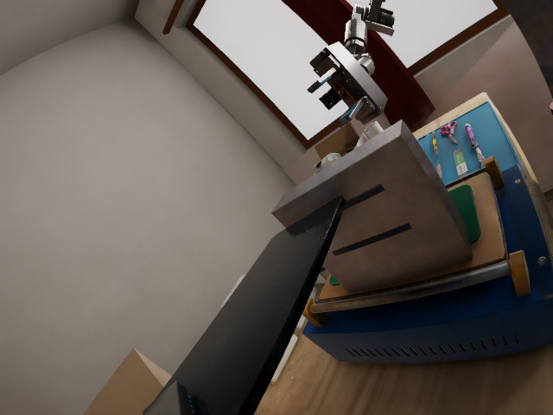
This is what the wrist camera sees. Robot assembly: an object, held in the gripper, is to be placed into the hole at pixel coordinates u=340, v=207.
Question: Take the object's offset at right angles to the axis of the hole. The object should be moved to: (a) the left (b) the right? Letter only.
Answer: b
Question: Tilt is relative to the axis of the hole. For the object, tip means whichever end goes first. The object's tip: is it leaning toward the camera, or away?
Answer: away
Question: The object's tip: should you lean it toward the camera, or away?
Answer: toward
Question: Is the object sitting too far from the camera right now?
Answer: Yes
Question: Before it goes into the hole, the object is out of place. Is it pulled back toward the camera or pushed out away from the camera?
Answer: Pushed out
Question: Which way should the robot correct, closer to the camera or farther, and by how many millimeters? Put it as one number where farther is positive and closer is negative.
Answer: -17.3 mm
